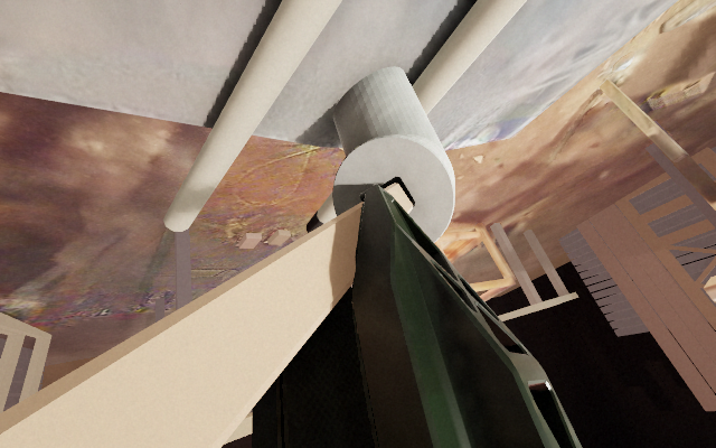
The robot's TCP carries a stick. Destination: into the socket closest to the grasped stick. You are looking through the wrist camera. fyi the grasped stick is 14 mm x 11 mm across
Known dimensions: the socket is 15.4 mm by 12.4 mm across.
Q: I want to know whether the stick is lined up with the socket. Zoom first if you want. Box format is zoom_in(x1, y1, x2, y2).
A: zoom_in(320, 140, 440, 260)
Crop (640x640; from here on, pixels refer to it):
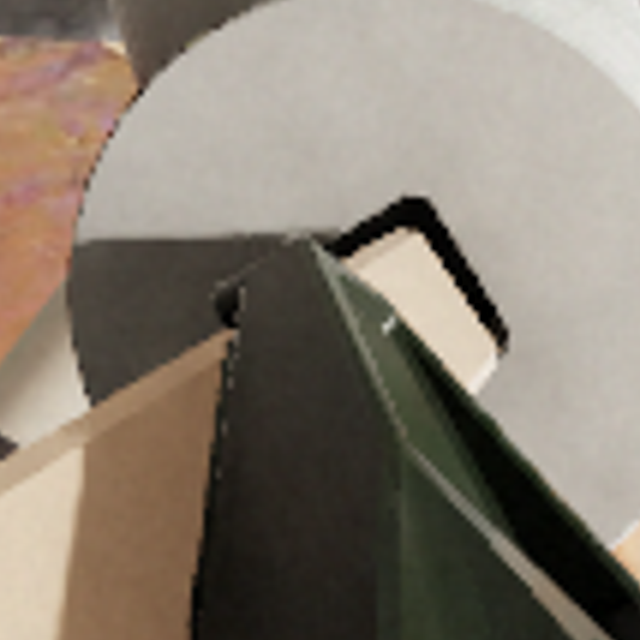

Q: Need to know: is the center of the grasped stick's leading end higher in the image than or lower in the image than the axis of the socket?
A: Lower

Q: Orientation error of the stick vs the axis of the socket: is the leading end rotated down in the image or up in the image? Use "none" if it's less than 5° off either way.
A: none

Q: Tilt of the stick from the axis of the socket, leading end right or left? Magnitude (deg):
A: 2° right

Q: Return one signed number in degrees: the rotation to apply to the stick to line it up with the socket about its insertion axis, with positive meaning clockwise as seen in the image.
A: 4

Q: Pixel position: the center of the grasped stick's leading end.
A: x=372, y=348

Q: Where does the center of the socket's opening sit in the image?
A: x=372, y=323

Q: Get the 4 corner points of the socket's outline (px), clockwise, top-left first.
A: x=232, y=301, x=421, y=185, x=519, y=346, x=326, y=451

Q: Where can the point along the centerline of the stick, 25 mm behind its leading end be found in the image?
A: x=255, y=446

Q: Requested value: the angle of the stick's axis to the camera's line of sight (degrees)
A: 18

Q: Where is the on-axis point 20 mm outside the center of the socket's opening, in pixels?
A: x=299, y=405

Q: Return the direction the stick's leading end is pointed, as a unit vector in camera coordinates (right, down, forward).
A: [0.34, -0.26, 0.90]

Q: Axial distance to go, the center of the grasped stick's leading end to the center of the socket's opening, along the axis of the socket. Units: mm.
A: 2.5 mm

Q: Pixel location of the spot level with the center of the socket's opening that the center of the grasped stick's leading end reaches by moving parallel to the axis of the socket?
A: x=379, y=339

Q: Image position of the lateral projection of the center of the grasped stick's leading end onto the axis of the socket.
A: x=364, y=332

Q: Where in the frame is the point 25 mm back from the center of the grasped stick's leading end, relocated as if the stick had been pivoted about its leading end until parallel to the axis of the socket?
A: x=274, y=467
